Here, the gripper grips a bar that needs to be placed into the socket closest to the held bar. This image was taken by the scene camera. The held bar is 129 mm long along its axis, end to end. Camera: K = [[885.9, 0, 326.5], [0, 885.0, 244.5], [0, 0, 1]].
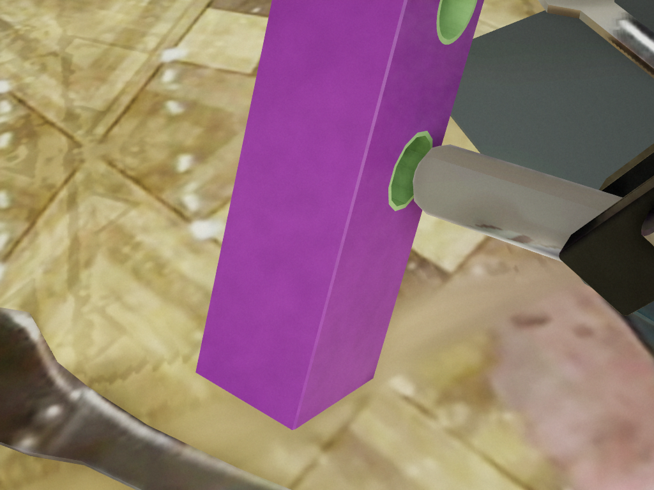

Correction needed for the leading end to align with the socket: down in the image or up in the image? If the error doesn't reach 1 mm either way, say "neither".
neither

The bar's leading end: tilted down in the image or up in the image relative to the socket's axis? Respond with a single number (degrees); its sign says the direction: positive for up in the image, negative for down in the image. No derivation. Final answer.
-3

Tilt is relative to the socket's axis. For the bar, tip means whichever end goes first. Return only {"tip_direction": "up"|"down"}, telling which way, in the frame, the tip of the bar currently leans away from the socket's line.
{"tip_direction": "down"}
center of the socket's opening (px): [411, 171]
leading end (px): [419, 172]
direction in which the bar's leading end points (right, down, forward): [-0.83, -0.34, 0.45]
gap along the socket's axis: 2.3 mm
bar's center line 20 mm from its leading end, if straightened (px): [484, 198]
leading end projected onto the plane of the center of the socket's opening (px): [411, 169]
